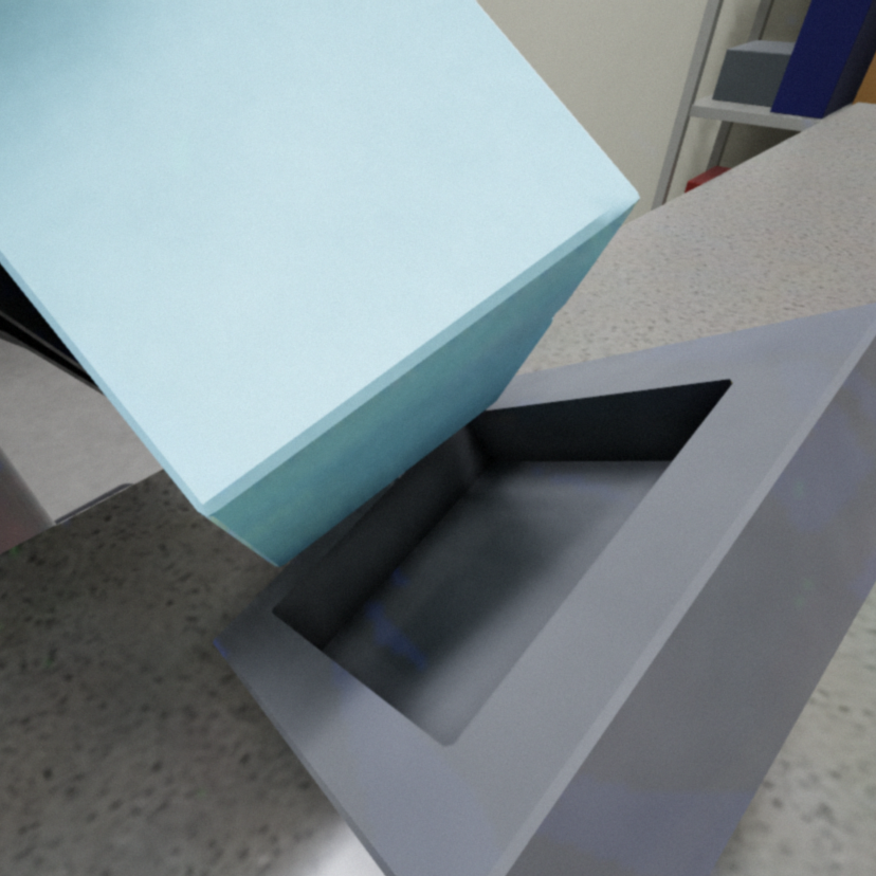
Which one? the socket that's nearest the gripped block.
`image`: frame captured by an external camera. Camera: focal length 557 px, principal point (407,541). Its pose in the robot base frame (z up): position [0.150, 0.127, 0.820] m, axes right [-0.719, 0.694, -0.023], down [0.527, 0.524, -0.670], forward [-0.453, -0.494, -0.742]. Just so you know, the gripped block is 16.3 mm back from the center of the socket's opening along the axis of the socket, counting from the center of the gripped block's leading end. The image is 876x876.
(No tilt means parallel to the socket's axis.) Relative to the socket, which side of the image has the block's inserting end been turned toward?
Right
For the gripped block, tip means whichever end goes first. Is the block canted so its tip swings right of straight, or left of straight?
Right
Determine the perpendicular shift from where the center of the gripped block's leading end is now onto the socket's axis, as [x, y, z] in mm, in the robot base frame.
[0.1, -2.3, -1.6]
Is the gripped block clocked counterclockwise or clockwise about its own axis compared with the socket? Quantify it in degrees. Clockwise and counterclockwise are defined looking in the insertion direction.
Clockwise, 9°
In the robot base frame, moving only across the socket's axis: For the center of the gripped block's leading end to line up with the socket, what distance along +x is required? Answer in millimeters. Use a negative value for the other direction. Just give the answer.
0.1
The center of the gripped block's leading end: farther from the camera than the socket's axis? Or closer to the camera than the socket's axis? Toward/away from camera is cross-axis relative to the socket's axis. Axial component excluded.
Closer
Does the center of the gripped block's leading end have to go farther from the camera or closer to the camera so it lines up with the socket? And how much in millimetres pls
Farther, 2.3 mm
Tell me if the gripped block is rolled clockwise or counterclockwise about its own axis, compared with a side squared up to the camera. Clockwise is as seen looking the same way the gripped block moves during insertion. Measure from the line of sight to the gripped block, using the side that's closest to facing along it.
Counterclockwise
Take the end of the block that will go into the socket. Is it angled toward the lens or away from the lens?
Toward the lens
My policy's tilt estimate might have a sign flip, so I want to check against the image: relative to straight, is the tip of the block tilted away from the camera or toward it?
The tip is tilted toward the camera.
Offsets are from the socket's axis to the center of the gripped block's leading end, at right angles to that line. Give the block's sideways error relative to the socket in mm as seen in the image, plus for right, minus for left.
+1.5 mm
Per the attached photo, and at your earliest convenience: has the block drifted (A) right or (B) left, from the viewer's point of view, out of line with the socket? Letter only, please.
A
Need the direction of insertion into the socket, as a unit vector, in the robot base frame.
[-0.24, 0.55, -0.80]
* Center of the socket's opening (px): (457,517)
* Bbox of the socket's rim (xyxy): [270, 377, 736, 750]
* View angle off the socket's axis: 63°
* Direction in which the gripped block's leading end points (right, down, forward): [0.63, 0.78, -0.03]
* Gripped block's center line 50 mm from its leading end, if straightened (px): (136,60)
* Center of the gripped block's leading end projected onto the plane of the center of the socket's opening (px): (469,517)
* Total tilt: 27°
